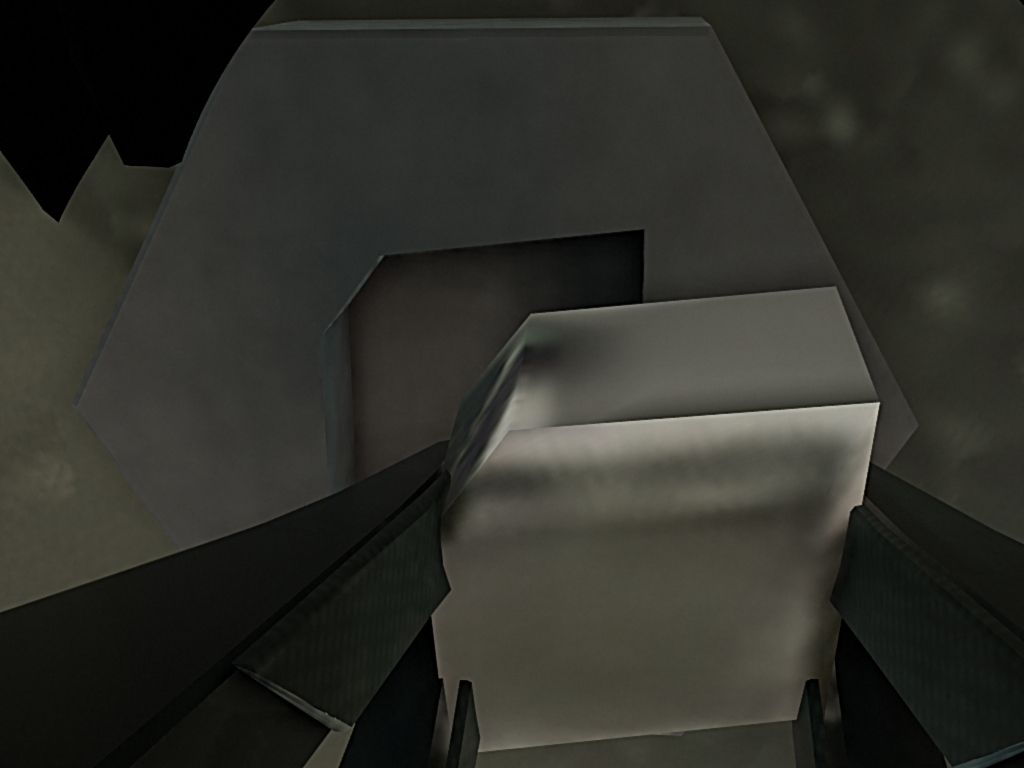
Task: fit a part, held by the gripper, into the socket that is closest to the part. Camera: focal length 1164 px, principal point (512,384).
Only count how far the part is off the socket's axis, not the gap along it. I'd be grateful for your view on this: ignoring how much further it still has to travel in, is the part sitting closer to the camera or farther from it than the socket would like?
closer
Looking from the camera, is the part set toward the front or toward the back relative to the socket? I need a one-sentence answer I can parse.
It is set toward the front.
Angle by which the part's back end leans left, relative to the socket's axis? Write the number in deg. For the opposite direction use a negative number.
-2
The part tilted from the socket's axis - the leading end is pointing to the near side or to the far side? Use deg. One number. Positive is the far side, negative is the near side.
-8
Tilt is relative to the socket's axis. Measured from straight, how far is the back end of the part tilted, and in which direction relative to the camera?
8°, away from the camera
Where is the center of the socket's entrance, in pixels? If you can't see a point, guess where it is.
(478,416)
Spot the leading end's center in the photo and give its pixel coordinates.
(634,479)
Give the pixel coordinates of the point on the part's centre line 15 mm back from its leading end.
(634,579)
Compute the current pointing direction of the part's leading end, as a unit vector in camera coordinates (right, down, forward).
[0.09, -0.47, 0.88]
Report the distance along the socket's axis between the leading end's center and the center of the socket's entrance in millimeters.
20.9 mm
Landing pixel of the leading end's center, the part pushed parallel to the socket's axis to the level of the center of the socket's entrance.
(635,401)
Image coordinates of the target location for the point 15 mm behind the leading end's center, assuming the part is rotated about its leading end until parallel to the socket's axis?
(633,556)
